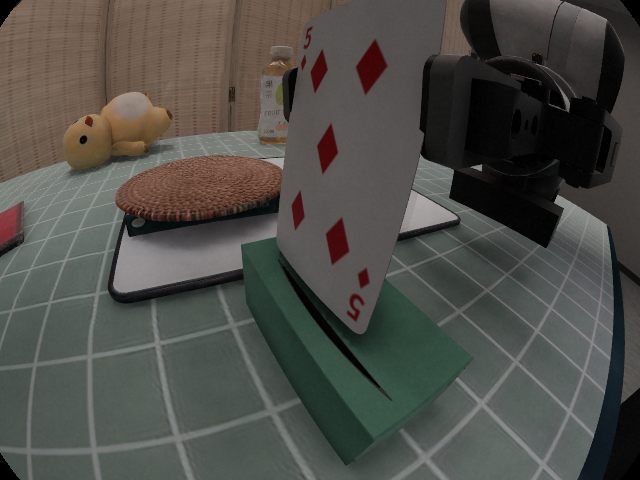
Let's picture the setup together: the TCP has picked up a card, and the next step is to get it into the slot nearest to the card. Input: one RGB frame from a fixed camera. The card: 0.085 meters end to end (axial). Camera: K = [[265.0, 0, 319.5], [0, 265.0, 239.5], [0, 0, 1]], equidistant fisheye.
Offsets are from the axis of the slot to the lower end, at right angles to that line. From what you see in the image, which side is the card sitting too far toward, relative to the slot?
The left
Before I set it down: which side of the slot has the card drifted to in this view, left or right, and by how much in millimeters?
Left, 5 millimeters
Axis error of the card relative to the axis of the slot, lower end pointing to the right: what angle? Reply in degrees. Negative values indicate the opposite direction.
-2.8
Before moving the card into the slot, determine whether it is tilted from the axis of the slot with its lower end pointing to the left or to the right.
Left
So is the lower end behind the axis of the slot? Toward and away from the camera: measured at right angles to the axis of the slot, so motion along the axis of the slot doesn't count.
Yes
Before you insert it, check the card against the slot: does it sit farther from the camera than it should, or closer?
Farther
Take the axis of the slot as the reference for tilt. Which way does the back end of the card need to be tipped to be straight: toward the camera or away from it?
The back end needs to be tipped toward the camera.
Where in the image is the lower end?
(307, 282)
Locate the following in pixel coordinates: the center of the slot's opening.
(319, 319)
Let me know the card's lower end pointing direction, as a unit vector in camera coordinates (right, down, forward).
[-0.15, 0.89, 0.44]
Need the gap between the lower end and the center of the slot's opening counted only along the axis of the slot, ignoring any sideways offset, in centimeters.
0.5
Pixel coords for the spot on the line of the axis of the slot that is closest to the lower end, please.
(320, 308)
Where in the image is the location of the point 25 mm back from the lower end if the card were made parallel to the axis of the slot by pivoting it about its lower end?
(314, 213)
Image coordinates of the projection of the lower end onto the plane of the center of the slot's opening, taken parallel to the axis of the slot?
(306, 292)
